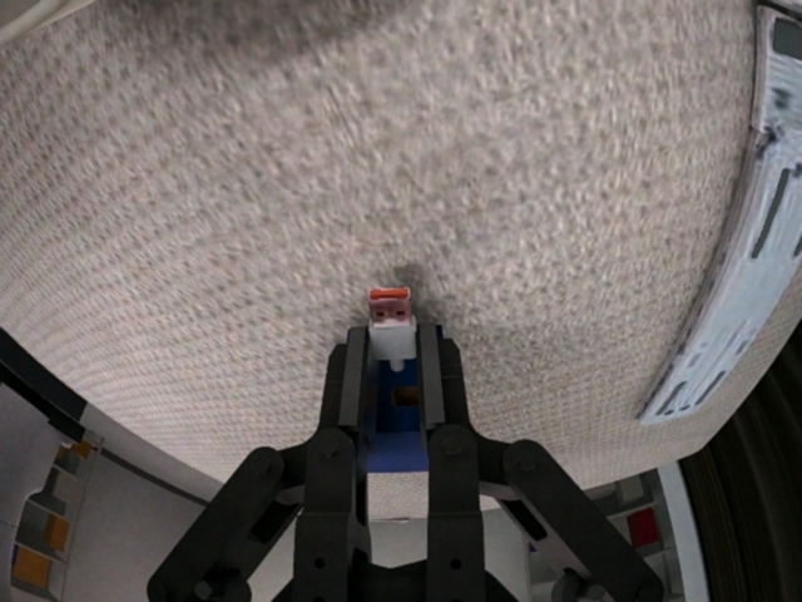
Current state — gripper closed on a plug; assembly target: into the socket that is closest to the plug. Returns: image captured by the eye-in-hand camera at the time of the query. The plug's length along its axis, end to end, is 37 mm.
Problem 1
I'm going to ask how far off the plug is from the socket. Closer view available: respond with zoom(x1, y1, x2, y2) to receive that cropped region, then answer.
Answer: zoom(290, 260, 480, 450)
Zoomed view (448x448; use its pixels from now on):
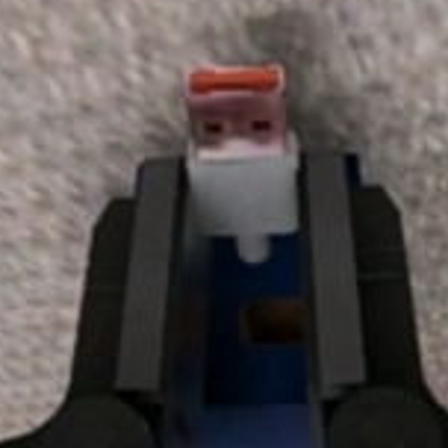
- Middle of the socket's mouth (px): [294, 321]
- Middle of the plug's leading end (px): [254, 250]
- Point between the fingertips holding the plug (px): [249, 229]
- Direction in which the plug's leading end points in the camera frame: [0.06, 0.70, 0.71]

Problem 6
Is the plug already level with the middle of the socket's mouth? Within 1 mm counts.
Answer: No
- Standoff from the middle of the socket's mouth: 6.6 mm
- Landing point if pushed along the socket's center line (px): [256, 273]
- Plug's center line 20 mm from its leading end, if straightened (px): [246, 168]

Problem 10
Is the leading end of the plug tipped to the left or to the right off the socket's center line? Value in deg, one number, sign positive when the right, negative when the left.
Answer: +0.8

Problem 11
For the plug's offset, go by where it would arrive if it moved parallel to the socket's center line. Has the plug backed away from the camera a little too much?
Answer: Yes

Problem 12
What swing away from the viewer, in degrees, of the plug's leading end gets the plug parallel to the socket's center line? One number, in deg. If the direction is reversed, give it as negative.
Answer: +0.1
